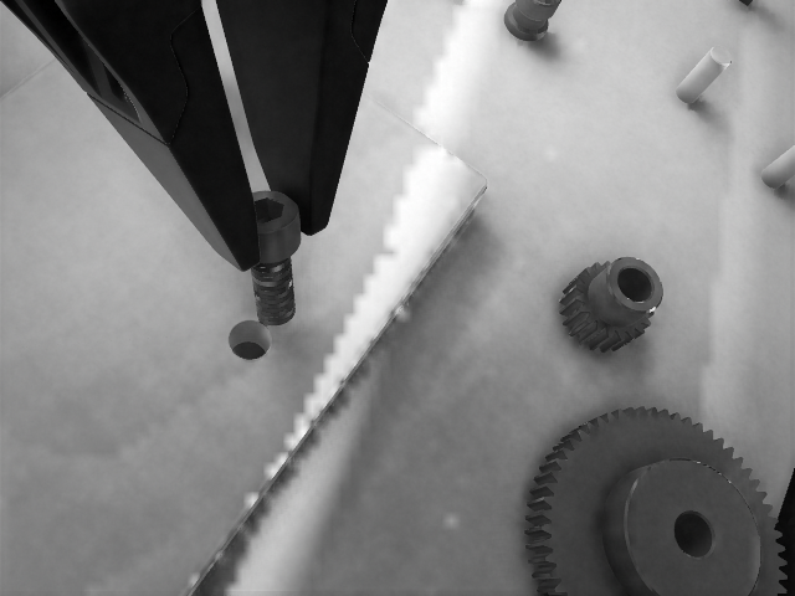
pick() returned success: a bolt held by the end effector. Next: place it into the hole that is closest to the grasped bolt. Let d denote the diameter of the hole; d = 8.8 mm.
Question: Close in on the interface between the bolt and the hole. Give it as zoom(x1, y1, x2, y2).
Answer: zoom(160, 210, 360, 410)
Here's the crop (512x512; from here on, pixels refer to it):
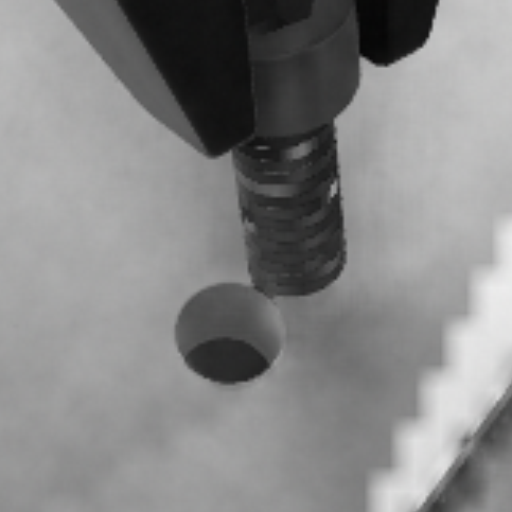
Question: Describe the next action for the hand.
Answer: Tilt the bolt's rear end 11.2° right and 20.6° to the near side, pivoting on its leading end. Move the bolt 0.0047 m left and 0.0047 m to the near side. Then push it straight in.
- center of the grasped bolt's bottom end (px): x=297, y=263
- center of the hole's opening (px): x=230, y=333
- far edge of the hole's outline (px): x=238, y=284
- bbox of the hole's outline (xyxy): [176, 284, 283, 382]
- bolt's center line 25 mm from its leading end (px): x=271, y=34
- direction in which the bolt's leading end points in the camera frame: [-0.04, 0.70, 0.71]
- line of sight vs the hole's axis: 19.7°
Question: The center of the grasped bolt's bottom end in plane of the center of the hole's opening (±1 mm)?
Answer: no
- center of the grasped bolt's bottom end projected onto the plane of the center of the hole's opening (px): x=292, y=290
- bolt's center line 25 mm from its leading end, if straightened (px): x=323, y=135
